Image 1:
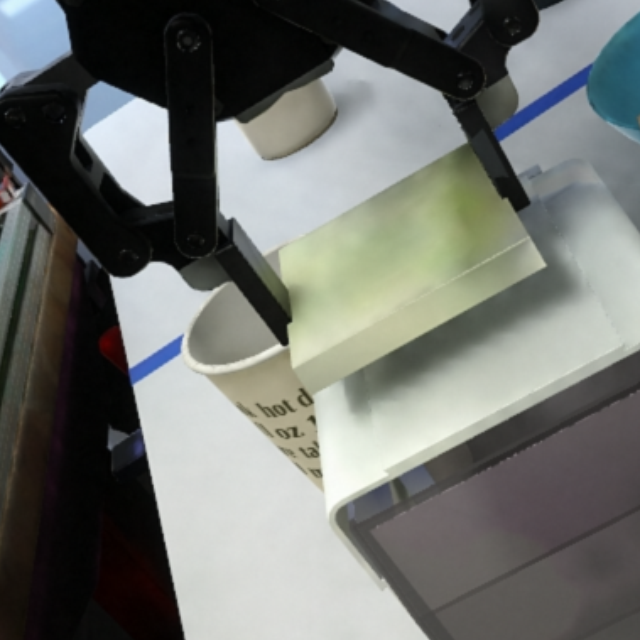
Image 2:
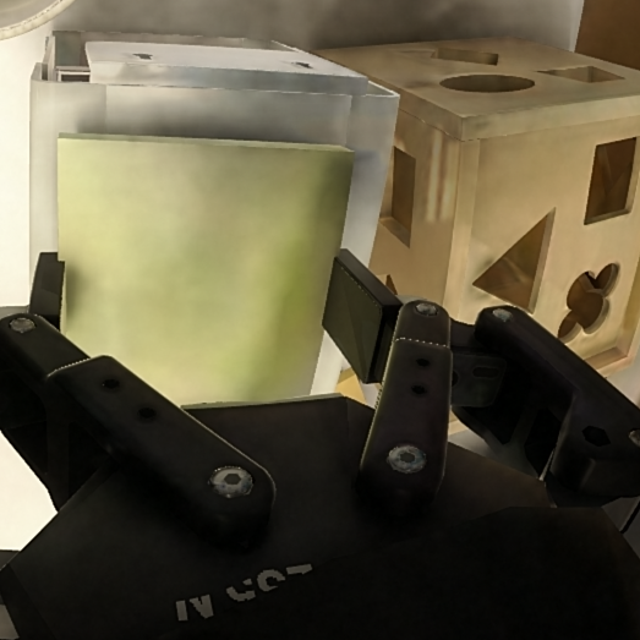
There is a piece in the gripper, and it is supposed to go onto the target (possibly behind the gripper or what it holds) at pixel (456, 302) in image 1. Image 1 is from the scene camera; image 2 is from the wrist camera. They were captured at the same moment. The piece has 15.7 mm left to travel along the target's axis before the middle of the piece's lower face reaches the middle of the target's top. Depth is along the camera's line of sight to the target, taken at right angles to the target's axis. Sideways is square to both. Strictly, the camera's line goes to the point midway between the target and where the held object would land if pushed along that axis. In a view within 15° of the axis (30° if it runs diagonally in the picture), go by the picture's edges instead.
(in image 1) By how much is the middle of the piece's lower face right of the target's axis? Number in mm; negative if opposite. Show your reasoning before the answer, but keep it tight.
Leading end at (406, 270), target at (456, 302)
Gap along the axis ≈ 15.7 mm
Pushed straight on, it lands at (430, 307)
Its miss has a component of 24.6 px left
Scale that way ≈ 3.22 px/mm
Offset = 24.6 / 3.22 = 7.6 mm
=> -7.6
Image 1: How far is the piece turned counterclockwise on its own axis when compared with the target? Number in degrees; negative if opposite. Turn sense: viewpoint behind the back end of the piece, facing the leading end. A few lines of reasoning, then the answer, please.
Across its leading end, its midline runs from (302, 331) to (513, 208)
Matched to the target, that would run from (302, 329) to (513, 209)
So it's rolled about 1° counterclockwise
=> 1
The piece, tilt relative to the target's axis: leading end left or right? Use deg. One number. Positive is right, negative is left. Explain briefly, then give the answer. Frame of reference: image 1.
Leading end at (406, 270)
10 mm back along its center line: (390, 245)
If it were straight, that would be at (391, 245)
The difference has a component of 0.4 px left
At about 3.31 px/mm, that's 0.4 / 3.31 = 0.1 mm
Its back end leans asin(0.1 / 10) = 1° that way, so its leading end points right
=> 1
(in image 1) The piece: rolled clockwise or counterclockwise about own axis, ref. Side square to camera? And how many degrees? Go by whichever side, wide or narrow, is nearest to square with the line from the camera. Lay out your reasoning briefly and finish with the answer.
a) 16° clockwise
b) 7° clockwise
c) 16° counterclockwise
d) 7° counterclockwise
Across its leading end, its midline runs from (302, 331) to (513, 208)
Square to the camera, that would run from (304, 337) to (509, 203)
So it's rolled about 7° clockwise
=> b
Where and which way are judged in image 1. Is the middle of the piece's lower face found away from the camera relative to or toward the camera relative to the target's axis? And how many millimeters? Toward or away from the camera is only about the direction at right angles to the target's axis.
Away, 5.5 mm
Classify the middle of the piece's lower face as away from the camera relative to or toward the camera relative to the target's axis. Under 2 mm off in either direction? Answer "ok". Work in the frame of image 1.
Away
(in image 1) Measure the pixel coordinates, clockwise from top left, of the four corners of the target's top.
(332, 272), (522, 166), (626, 343), (369, 479)
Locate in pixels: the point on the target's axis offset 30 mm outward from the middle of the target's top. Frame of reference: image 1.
(410, 227)
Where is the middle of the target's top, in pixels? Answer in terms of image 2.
(210, 264)
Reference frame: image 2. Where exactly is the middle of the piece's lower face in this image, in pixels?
(195, 276)
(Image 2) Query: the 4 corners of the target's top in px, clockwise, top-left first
(90, 62), (356, 76), (291, 407), (78, 415)
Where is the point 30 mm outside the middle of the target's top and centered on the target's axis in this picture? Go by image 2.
(234, 317)
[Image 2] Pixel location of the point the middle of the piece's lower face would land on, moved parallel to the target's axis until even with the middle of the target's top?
(185, 251)
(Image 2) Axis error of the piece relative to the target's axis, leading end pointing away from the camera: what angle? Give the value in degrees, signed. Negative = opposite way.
2
